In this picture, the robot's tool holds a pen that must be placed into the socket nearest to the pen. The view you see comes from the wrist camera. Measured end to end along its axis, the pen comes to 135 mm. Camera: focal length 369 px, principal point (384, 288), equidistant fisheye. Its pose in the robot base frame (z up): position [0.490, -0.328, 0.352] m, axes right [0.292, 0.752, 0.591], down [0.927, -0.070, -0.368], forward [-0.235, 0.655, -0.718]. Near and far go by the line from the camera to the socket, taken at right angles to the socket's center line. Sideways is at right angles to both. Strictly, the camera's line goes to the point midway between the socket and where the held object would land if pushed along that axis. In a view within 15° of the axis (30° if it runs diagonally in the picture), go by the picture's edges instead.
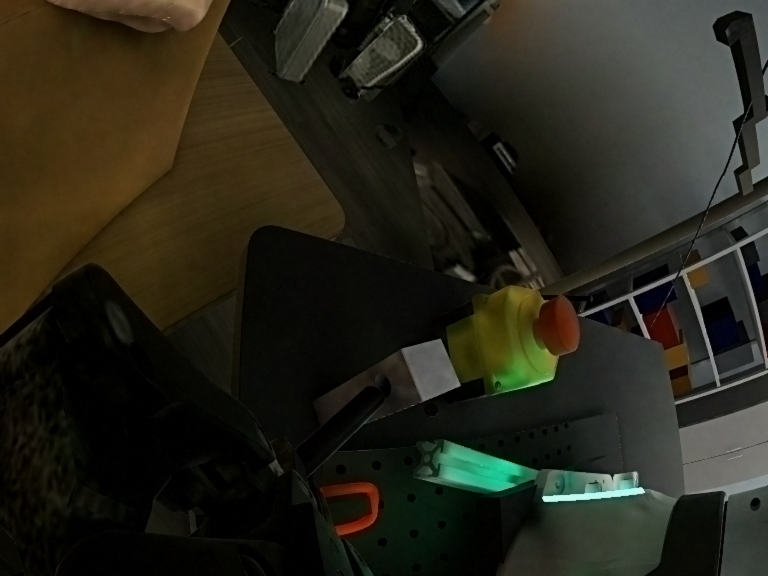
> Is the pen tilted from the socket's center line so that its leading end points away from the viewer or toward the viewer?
away
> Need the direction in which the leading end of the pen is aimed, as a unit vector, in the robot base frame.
[-0.35, 0.93, -0.07]
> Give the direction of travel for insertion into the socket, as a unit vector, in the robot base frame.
[0.00, 1.00, 0.00]
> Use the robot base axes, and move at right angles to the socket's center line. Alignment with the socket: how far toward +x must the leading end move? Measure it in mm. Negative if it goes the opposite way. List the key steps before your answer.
Move toward the bottom of the picture ≈ -2.5 mm, along [1.00, 0.00, 0.03]
Move away from the viewer ≈ 0.3 mm, along [0.03, 0.00, -1.00]
x: -2.5 × 1.0 + 0.3 × 0.03 = -2.5 mm
Answer: -2.5
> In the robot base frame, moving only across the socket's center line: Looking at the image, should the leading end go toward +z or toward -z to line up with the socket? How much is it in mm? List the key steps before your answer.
Move toward the bottom of the picture ≈ -2.5 mm, along [1.00, 0.00, 0.03]
Move away from the viewer ≈ 0.3 mm, along [0.03, 0.00, -1.00]
z: -2.5 × 0.03 + 0.3 × -1.0 = -0.4 mm
Answer: -z, 0.4 mm
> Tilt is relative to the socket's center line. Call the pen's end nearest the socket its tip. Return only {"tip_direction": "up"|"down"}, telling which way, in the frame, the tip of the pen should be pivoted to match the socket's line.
{"tip_direction": "down"}
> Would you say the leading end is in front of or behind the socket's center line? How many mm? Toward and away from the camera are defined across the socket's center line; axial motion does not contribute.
in front, 0.3 mm
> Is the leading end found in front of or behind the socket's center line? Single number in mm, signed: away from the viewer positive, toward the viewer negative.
-0.3
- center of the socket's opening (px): (382, 386)
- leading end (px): (376, 393)
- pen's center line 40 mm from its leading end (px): (316, 450)
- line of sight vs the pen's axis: 53°
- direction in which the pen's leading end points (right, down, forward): [0.56, -0.36, 0.75]
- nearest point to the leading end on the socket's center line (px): (374, 388)
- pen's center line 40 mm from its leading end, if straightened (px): (296, 417)
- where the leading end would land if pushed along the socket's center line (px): (384, 391)
